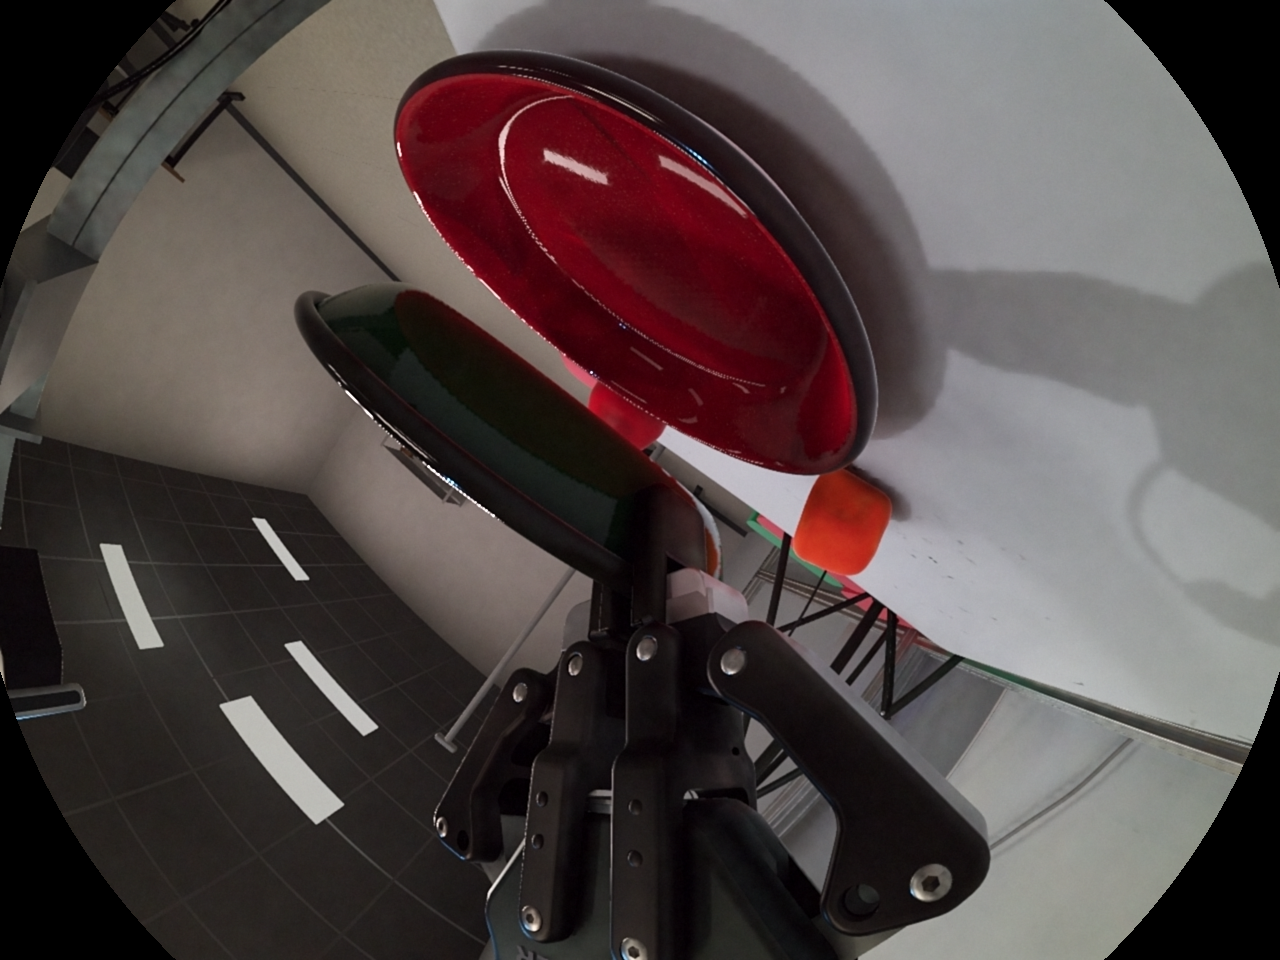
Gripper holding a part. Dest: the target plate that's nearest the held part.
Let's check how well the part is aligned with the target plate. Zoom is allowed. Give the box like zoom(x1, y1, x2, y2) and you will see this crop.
zoom(300, 0, 1040, 740)
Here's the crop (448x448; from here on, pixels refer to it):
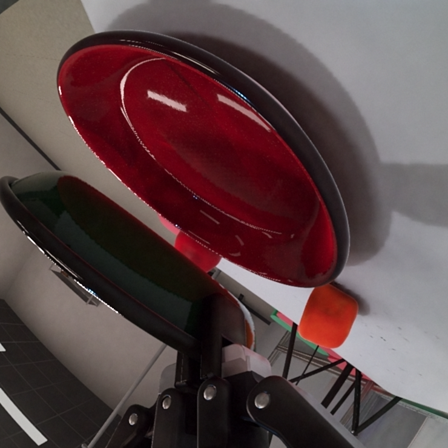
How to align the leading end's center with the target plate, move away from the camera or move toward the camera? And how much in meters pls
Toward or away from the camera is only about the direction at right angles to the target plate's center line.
Unclear from this view: probably between 0.0140 m toward and 0.0040 m toward. I'd look again from closer, or from another side.
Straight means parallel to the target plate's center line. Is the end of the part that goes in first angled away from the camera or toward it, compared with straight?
toward
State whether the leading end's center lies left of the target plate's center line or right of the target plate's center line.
right
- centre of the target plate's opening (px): (181, 187)
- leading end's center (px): (158, 240)
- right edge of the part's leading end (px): (241, 305)
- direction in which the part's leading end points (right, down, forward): [0.61, -0.79, -0.01]
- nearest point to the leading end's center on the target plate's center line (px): (146, 230)
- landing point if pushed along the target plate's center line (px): (191, 198)
